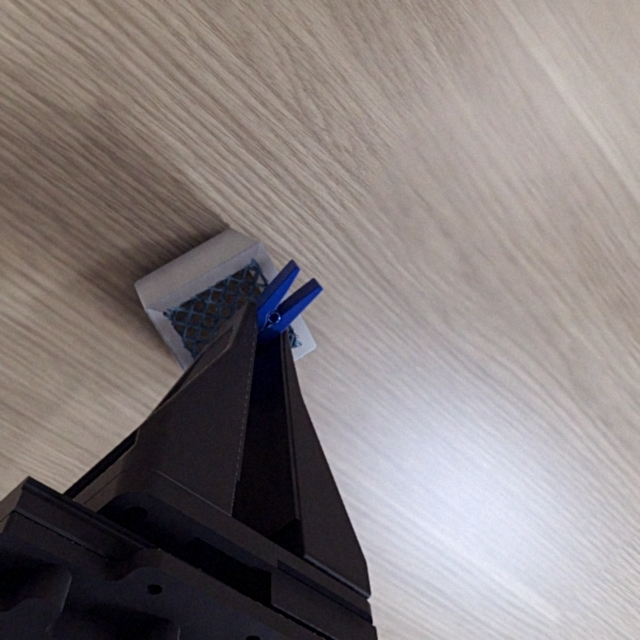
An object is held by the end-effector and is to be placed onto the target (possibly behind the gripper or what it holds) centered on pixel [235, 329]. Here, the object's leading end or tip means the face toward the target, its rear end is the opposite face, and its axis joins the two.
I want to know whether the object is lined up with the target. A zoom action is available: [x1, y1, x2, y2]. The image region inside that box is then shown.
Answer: [70, 130, 400, 460]
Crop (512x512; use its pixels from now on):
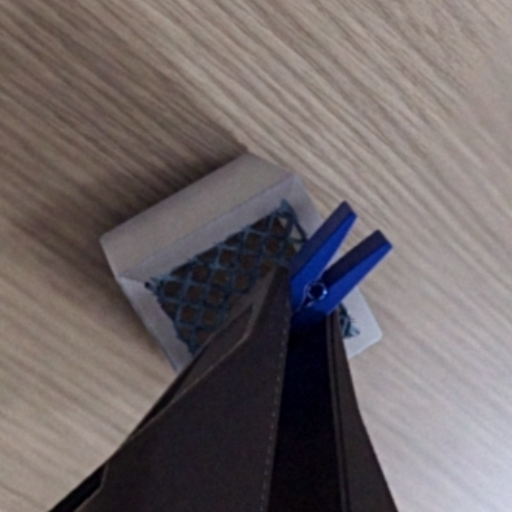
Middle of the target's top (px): [257, 308]
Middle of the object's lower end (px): [285, 303]
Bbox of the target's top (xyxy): [112, 169, 385, 442]
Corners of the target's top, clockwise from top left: [112, 276], [297, 169], [385, 337], [218, 442]
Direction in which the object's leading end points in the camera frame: [-0.24, -0.37, 0.90]
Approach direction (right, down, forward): [-0.35, -0.24, 0.90]
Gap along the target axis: 4 mm
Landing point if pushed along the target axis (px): [280, 297]
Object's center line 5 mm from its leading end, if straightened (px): [292, 309]
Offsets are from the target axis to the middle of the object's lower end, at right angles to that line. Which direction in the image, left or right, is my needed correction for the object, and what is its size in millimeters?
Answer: Left, 5 mm
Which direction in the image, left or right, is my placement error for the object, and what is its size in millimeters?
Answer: Right, 5 mm
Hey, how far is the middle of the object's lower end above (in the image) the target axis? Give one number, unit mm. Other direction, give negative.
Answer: 2
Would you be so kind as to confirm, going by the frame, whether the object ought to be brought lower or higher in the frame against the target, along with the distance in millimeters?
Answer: Lower, 2 mm
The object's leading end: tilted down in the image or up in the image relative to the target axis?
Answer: Up
